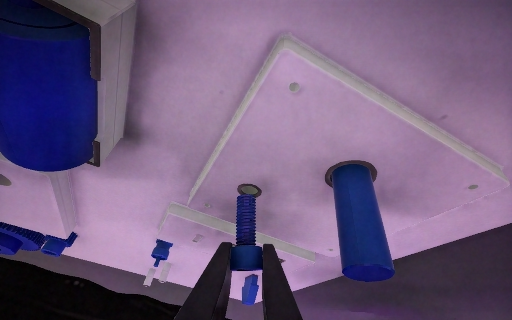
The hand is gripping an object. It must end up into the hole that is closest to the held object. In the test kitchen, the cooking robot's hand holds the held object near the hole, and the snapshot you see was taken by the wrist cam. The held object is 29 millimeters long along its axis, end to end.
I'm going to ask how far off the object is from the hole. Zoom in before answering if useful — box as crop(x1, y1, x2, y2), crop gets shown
crop(100, 80, 300, 280)
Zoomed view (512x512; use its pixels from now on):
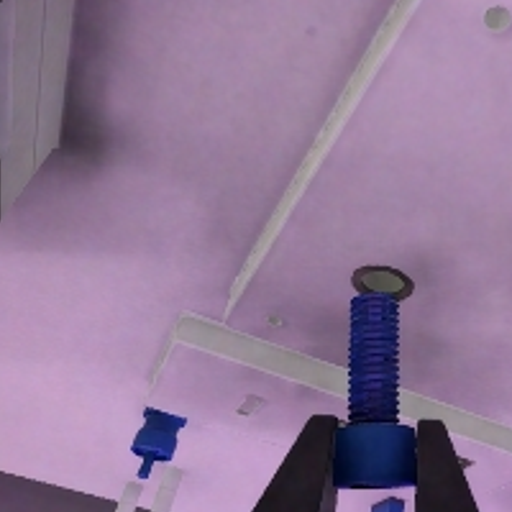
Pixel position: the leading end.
(374, 300)
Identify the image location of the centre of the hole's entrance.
(382, 284)
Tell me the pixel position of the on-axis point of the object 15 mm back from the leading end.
(375, 392)
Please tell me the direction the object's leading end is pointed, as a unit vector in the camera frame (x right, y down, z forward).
[-0.03, -0.89, 0.46]
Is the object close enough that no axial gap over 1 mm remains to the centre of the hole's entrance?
No
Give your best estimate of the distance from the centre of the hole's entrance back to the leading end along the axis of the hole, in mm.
14
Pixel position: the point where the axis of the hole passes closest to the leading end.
(371, 345)
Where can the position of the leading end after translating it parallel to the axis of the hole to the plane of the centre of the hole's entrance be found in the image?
(385, 236)
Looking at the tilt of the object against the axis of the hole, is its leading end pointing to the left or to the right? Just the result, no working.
Left
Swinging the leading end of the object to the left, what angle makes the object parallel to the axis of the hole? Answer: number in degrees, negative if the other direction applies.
-10
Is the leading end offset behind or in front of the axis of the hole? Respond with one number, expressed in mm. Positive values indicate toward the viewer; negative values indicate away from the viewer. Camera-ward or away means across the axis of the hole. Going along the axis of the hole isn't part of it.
15
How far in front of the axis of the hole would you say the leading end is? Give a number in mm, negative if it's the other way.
15
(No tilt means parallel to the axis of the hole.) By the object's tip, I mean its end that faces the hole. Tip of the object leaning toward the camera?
Yes
